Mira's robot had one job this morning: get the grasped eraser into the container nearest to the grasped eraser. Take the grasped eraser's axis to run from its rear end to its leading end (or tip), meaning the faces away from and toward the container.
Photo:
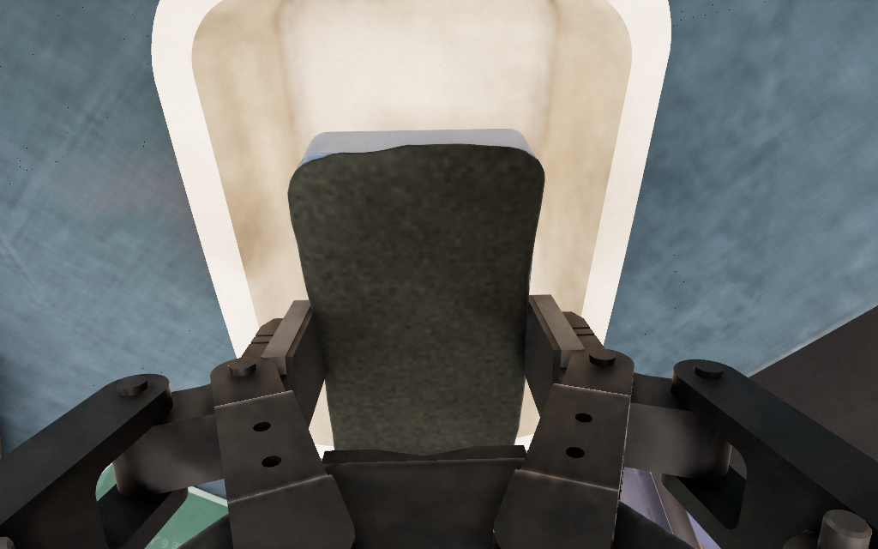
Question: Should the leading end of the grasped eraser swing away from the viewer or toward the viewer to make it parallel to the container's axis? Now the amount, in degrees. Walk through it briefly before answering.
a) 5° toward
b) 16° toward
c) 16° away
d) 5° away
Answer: Leading end at (422, 308)
20 mm back along its center line: (423, 354)
If it were straight, that would be at (423, 358)
The difference has a component of 4.5 px toward the viewer
At about 2.68 px/mm, that's 4.5 / 2.68 = 1.7 mm
Its rear end leans asin(1.7 / 20) = 5° that way, so its leading end points away from the viewer
Final answer: a
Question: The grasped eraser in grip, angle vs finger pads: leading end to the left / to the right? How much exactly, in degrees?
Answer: 0°
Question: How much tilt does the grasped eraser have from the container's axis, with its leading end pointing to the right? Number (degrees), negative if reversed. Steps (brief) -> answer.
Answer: Leading end at (422, 308)
20 mm back along its center line: (423, 354)
If it were straight, that would be at (423, 358)
The difference has a component of 0.5 px to the right
At about 3.81 px/mm, that's 0.5 / 3.81 = 0.1 mm
Its rear end leans asin(0.1 / 20) = 0° that way
Final answer: 0
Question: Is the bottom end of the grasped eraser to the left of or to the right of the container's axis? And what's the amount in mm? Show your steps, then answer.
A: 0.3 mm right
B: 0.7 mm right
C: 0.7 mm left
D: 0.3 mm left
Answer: Leading end at (422, 308), container at (420, 279)
Gap along the axis ≈ 6.8 mm
Pushed straight in, it lands at (422, 293)
Its miss has a component of 2.5 px to the right
Scale that way ≈ 3.38 px/mm
Offset = 2.5 / 3.38 = 0.7 mm
Final answer: B
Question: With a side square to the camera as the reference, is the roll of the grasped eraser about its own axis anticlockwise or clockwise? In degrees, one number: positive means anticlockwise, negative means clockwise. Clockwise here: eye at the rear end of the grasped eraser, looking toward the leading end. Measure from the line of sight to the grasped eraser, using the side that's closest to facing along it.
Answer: 0
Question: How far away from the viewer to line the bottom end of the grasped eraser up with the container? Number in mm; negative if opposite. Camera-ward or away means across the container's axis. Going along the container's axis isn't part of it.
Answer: -5.5
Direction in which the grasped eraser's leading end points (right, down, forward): [-0.04, -0.55, 0.84]
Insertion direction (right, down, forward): [-0.03, -0.62, 0.79]
